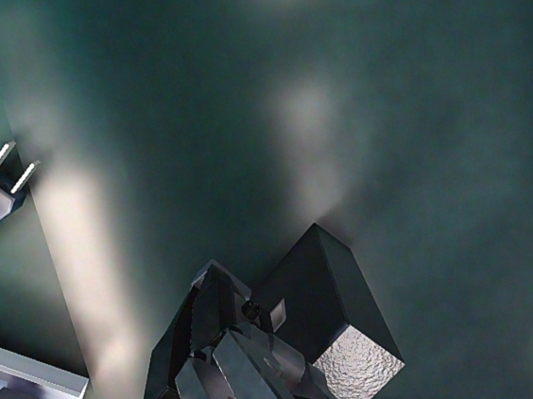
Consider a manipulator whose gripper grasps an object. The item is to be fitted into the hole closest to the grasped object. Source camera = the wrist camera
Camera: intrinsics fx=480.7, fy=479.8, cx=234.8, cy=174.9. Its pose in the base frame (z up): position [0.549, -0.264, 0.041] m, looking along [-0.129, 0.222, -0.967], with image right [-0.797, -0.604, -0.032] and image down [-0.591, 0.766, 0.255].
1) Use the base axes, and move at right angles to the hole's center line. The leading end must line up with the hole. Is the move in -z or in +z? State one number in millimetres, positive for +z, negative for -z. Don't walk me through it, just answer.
-1.4
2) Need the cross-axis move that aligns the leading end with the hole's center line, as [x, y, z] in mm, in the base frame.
[0.0, 1.0, -1.4]
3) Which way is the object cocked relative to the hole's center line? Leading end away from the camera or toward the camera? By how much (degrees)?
1 degree toward
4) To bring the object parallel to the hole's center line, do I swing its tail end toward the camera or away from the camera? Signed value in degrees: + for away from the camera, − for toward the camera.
-1
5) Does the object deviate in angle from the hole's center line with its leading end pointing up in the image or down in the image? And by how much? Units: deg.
4 degrees down
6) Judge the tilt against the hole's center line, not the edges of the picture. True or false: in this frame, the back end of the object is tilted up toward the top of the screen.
True
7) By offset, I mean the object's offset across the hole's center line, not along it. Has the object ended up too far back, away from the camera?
No
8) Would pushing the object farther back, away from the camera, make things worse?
No
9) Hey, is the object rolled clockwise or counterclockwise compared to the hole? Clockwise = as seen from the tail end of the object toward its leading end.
Clockwise
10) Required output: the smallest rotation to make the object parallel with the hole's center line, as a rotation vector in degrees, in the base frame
[0, -2, 3]
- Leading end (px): (242, 305)
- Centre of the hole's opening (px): (269, 325)
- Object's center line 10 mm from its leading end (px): (221, 288)
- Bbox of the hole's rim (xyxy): [257, 302, 283, 348]
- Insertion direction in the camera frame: [0.80, 0.59, 0.13]
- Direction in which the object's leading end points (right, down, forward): [0.76, 0.64, 0.10]
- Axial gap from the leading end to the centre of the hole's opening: 13.7 mm
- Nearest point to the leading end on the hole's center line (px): (240, 304)
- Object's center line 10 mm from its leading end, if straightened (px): (220, 289)
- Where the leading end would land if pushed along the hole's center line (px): (271, 325)
